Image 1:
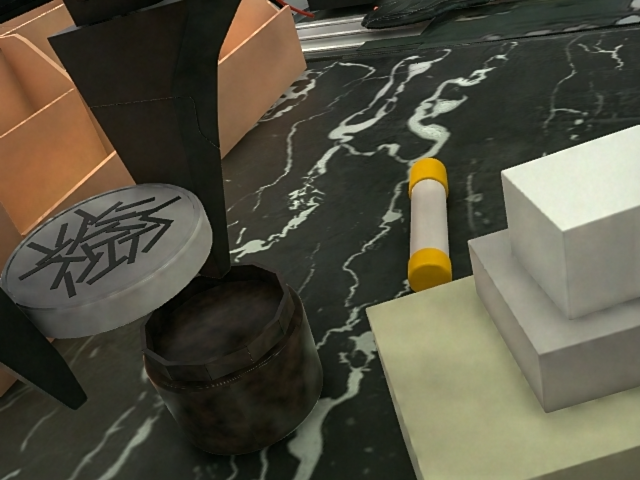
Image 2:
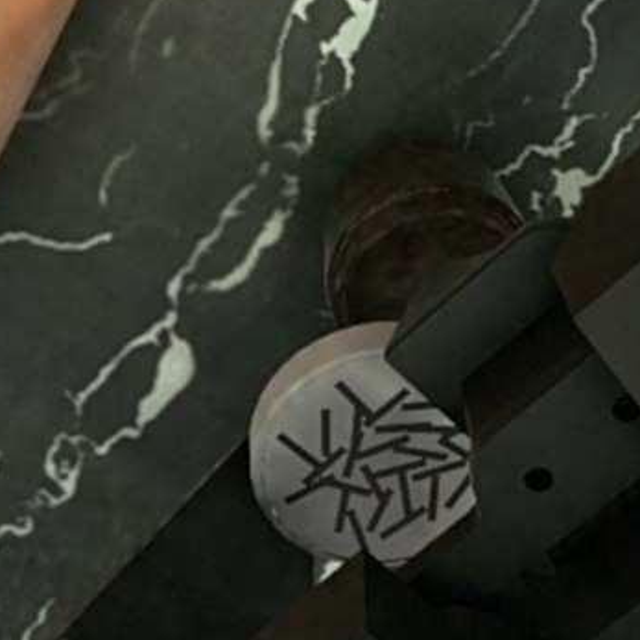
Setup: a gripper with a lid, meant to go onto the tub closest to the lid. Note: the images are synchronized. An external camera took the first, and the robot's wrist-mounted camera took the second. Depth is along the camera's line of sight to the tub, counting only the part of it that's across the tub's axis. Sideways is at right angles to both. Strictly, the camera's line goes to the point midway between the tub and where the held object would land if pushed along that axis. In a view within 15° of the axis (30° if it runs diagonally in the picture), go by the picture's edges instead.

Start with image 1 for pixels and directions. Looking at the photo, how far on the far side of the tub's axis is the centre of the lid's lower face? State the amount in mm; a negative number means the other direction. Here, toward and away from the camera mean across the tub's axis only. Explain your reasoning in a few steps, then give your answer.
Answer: Image 1: leading end at [115, 266], tub at [213, 309]
Image 2: leading end at [382, 431], tub at [439, 301]
Let g be the gap along the axis, d the offset away from image 1's camera, and s the offset to the right in image 1
s ≈ -16.7 mm
In image 1 it looks 18.7 mm out along the axis: 0.83 g + 0.56 d + 0.03 s = 18.7
In image 2 it looks 19.1 mm out along the axis: 0.55 g - 0.83 d - 0.02 s = 19.1
Solving: g = 26.5 mm, d = -5.0 mm
Answer: -5.0
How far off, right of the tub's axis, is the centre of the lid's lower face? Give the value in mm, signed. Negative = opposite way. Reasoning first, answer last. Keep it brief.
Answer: Leading end at [115, 266], tub at [213, 309]
Gap along the axis ≈ 26.5 mm
Pushed straight on, it lands at [159, 348]
Its miss has a component of 65.7 px left
Scale that way ≈ 3.92 px/mm
Offset = 65.7 / 3.92 = 16.8 mm
Answer: -16.8
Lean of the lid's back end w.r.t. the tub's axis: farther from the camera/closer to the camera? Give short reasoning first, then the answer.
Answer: If it were straight, the lid would be seen about 63° from end-on
It's seen about 60° from end-on
Its back end leans 63 - 60 = 3° closer to the camera, so its leading end points farther from the camera
Answer: Closer
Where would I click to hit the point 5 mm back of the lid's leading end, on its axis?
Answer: [107, 249]
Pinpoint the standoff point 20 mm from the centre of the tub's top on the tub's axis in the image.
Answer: [186, 249]
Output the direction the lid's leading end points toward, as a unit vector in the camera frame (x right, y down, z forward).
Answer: [0.23, 0.79, 0.56]
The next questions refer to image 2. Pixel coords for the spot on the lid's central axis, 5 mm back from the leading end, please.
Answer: [385, 451]
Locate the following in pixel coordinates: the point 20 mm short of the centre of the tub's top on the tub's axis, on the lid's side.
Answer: [456, 361]
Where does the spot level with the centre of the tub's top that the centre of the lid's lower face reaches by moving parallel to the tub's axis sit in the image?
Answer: [368, 343]
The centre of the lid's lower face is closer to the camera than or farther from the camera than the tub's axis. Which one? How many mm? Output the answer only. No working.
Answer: Farther, 6.4 mm
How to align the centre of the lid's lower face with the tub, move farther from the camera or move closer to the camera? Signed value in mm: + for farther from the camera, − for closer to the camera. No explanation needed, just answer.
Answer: -6.4
